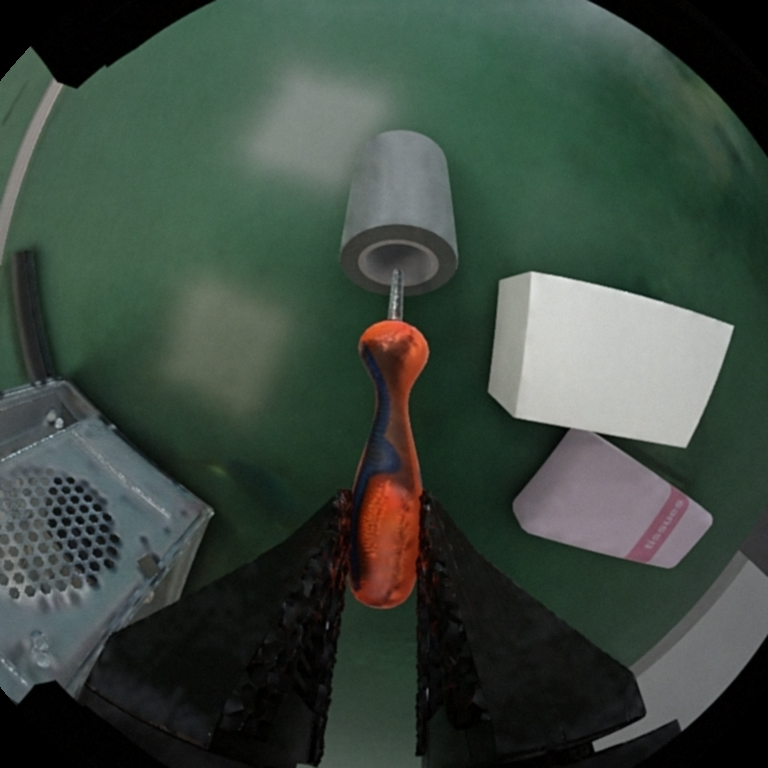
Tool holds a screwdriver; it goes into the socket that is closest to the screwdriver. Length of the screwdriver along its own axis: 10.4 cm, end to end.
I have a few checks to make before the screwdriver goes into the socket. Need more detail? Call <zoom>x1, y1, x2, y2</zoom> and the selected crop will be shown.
<zoom>230, 160, 580, 510</zoom>
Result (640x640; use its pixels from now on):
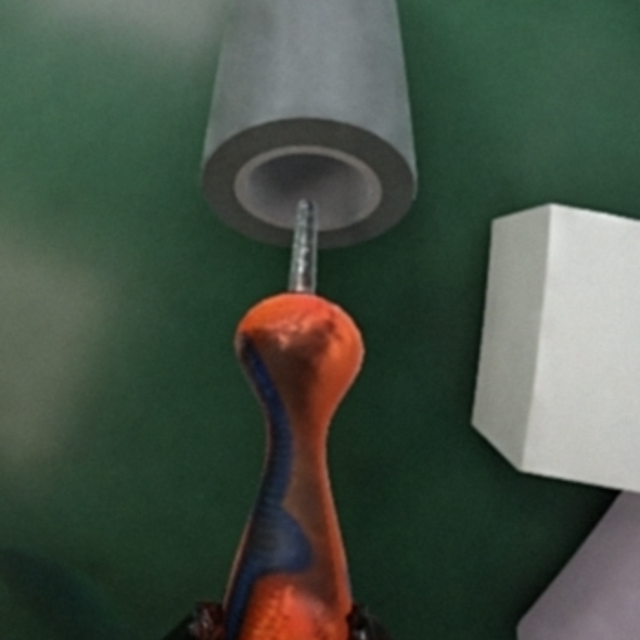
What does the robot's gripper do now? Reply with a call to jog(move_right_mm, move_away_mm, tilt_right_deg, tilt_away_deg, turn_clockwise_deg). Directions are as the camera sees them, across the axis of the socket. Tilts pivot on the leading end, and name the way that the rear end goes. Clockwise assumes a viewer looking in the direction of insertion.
jog(0.0, 2.5, 1, -15, 0)
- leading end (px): x=307, y=202
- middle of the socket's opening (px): x=308, y=191
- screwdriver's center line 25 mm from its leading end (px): x=300, y=350
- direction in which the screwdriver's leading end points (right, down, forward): [0.05, -1.00, 0.06]
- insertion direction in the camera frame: [0.05, -0.95, 0.31]
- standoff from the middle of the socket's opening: 0.0043 m
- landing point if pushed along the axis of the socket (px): x=308, y=182
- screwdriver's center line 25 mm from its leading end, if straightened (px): x=303, y=337
